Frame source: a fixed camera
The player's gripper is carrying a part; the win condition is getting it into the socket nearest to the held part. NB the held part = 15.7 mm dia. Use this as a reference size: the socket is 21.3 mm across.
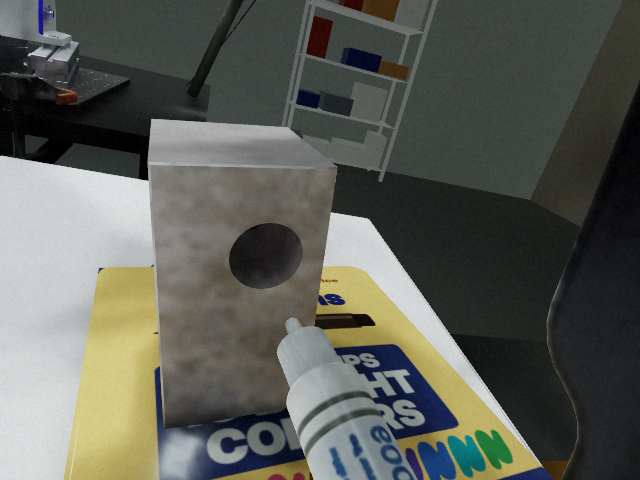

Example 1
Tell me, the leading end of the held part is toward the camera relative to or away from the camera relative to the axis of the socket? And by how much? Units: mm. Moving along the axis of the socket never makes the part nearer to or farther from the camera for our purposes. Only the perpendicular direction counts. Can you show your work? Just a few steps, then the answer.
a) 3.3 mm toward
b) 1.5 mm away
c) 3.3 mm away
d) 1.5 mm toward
Leading end at [290, 319], socket at [266, 257]
Gap along the axis ≈ 24.7 mm
Pushed straight in, it lands at [267, 267]
Its miss has a component of 9.8 px away from the camera
Scale that way ≈ 2.94 px/mm
Offset = 9.8 / 2.94 = 3.3 mm
Answer: c
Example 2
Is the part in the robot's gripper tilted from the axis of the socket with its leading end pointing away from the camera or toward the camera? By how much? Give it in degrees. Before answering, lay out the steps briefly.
If it were straight, the part would be seen about 41° from end-on
It's seen about 51° from end-on
Its rear end leans 51 - 41 = 10° away from the camera, so its leading end points toward the camera
Answer: toward, 10 degrees
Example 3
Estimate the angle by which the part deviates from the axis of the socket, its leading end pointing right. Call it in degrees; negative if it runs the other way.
-1
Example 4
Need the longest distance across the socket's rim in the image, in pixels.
75 px
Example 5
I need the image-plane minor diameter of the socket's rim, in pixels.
63 px
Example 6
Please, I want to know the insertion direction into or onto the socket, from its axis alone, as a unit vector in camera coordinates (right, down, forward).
[-0.33, -0.44, 0.83]
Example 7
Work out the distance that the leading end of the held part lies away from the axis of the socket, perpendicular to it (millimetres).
3.5 mm
